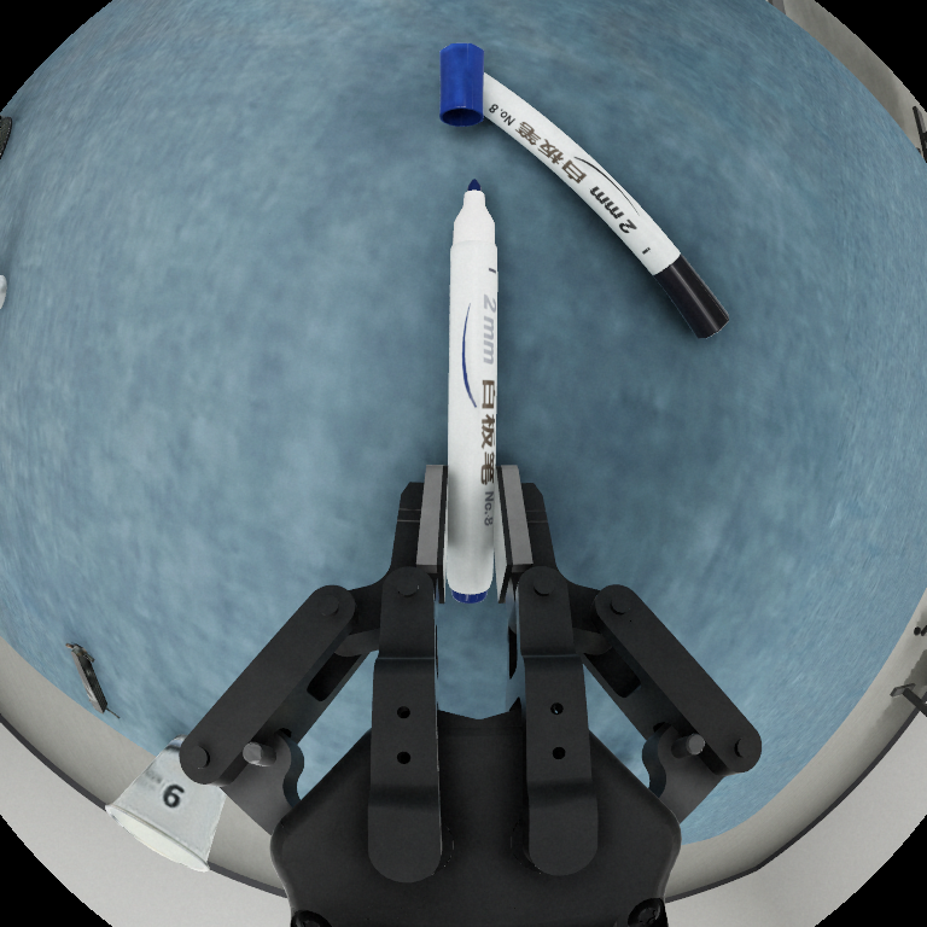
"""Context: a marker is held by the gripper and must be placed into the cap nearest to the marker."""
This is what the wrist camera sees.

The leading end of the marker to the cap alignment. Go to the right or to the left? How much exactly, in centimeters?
Left, 0.4 cm

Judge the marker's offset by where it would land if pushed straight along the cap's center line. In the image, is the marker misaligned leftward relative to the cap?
No

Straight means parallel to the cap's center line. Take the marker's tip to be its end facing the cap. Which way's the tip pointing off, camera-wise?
Away from the camera.

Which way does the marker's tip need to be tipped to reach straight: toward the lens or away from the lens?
Toward the lens, by 10.0°.

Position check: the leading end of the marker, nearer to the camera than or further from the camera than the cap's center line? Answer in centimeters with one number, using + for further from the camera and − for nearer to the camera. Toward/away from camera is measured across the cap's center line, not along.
0.2

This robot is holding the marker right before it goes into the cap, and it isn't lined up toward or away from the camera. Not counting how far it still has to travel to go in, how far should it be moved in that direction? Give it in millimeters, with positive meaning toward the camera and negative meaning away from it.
+2 mm

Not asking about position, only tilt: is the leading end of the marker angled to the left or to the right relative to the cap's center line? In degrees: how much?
Right, 0.3°
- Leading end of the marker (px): [474, 180]
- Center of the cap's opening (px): [461, 117]
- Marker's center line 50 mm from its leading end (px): [473, 320]
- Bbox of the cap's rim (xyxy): [442, 108, 481, 125]
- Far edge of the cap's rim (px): [461, 125]
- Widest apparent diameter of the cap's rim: 39 px
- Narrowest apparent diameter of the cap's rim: 17 px
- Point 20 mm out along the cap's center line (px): [461, 166]
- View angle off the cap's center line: 60.0°
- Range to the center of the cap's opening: 15.1 cm
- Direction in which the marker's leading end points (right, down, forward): [0.01, -0.99, -0.16]
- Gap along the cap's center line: 2.4 cm
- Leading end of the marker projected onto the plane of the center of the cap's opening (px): [474, 120]
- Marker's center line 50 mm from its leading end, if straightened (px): [473, 323]
